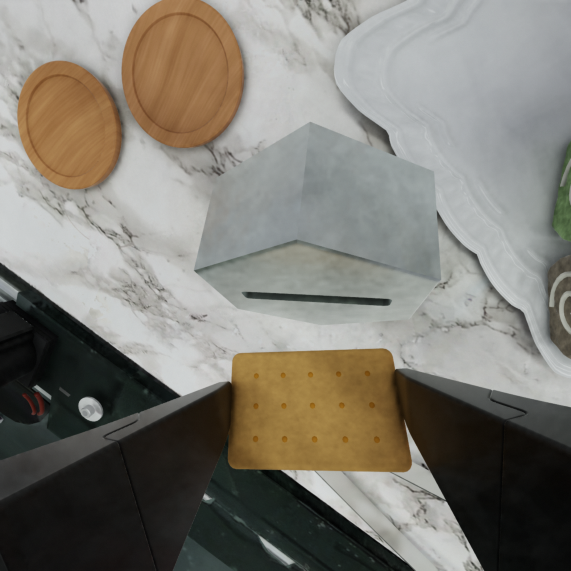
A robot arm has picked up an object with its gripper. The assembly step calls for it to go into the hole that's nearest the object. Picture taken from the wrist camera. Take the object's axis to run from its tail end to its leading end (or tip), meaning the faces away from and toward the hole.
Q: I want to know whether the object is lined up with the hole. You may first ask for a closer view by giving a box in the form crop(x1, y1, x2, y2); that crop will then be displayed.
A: crop(160, 220, 440, 500)
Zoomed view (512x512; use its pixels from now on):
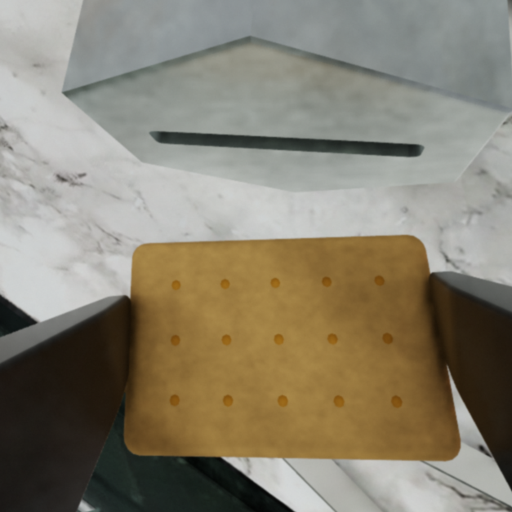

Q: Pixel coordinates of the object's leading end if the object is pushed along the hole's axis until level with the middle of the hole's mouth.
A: (282, 140)

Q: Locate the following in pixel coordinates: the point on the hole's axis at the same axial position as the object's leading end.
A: (272, 242)

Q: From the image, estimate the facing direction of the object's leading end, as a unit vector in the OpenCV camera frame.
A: [0.00, -0.91, 0.42]

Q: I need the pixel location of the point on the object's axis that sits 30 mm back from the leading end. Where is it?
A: (279, 408)

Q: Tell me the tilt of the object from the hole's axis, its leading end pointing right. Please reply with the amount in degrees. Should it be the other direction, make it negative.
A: -6.8

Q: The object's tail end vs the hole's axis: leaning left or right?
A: Right

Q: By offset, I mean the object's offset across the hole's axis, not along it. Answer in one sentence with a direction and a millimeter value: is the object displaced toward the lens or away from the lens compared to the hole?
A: It is displaced 2.5 mm toward the lens.

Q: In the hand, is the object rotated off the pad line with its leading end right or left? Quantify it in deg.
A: Right, 2.9°

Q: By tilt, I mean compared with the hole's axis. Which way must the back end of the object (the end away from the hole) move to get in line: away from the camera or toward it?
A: Away from the camera

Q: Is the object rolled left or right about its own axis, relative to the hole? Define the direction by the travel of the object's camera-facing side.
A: Right

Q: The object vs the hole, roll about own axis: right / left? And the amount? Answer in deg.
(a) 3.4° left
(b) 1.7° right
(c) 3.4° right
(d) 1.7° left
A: b

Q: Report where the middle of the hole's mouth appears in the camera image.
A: (280, 143)

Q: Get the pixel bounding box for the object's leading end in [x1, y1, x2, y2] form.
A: [133, 232, 421, 249]

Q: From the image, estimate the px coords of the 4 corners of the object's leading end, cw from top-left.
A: (133, 241), (421, 232), (415, 240), (143, 249)
